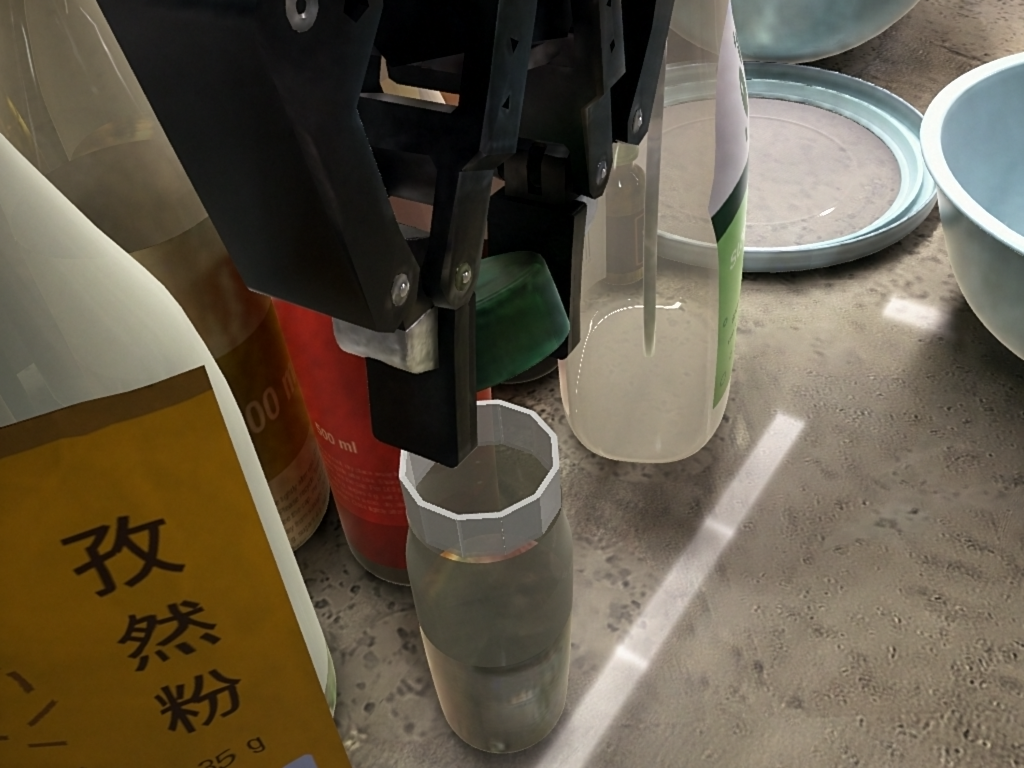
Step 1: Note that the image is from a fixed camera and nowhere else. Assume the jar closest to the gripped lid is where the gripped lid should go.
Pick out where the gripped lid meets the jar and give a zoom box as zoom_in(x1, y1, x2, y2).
zoom_in(330, 150, 740, 560)
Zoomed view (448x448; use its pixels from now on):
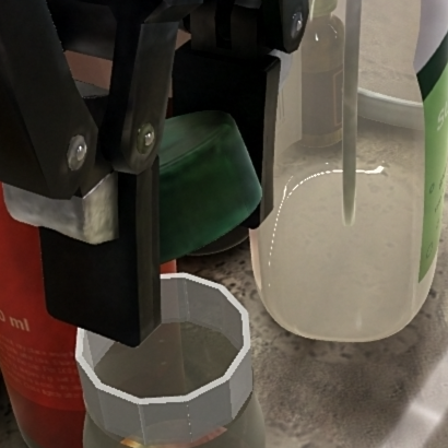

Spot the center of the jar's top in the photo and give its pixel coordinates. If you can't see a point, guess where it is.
[162, 334]

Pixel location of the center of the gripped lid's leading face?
[166, 230]

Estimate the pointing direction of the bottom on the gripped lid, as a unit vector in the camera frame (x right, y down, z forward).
[0.36, 0.87, 0.35]

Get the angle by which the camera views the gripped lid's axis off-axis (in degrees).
72°

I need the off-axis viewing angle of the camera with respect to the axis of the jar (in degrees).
43°

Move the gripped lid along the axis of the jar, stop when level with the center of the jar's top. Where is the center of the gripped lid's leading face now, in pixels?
[174, 296]

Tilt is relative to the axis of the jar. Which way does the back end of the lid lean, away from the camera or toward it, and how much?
Away from the camera, 23 degrees.

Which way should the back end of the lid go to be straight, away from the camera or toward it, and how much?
Toward the camera, 23 degrees.

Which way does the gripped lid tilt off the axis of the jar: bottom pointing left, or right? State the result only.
right

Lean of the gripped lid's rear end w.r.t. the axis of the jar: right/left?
left

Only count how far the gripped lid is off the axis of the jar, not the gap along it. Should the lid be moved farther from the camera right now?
No

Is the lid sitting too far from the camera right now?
Yes
